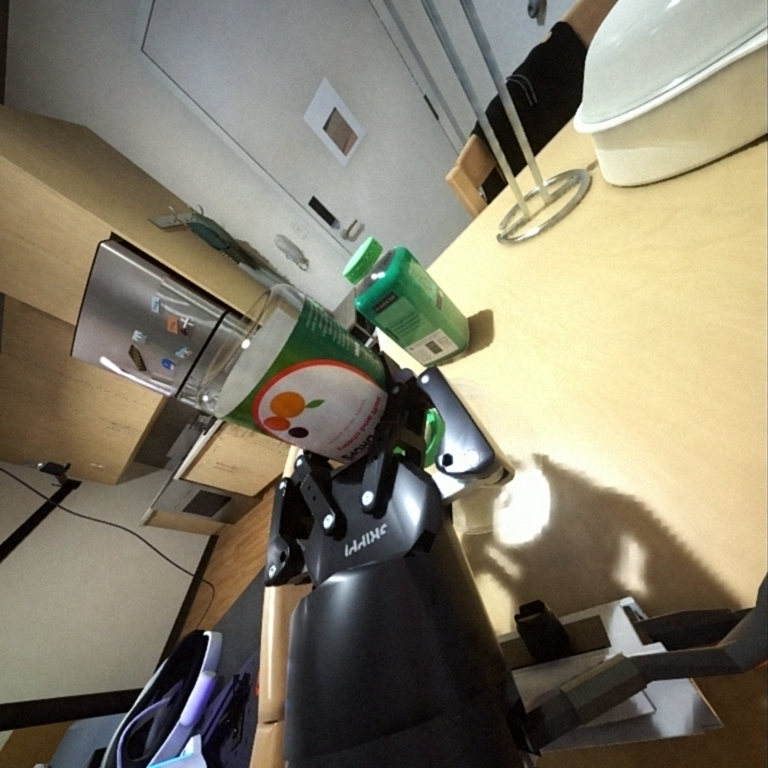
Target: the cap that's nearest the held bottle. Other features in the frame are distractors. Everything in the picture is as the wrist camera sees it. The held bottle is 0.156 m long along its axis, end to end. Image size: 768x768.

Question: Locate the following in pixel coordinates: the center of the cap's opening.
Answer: x=412, y=433
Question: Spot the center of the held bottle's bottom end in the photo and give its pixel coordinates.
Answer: x=407, y=438
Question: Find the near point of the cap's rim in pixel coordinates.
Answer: x=431, y=444
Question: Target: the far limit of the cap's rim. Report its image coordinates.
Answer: x=396, y=424
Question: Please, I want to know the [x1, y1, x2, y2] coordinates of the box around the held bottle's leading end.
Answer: [386, 412, 431, 465]
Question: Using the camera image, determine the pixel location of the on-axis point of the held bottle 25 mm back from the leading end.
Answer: x=390, y=428
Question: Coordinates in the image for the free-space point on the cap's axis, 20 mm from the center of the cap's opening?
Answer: x=397, y=424
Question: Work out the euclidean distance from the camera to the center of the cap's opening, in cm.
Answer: 23.1 cm
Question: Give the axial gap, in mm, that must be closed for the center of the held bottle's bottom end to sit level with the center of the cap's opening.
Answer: 5.7 mm
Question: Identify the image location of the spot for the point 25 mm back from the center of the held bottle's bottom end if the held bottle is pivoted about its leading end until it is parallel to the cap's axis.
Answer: x=388, y=427
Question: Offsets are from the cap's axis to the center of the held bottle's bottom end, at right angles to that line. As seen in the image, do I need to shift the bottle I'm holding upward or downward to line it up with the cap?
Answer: upward
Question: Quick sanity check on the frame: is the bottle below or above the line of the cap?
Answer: Below
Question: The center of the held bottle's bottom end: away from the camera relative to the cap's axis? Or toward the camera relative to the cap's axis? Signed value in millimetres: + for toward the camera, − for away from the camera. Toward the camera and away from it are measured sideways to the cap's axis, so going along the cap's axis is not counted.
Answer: +3.8
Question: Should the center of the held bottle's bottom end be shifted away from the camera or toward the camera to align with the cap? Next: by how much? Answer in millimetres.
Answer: away, 3.8 mm
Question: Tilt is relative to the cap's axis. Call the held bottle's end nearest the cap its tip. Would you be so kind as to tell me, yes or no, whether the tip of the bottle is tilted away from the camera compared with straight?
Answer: Yes
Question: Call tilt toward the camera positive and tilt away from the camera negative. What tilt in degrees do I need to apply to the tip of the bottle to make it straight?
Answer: +8°
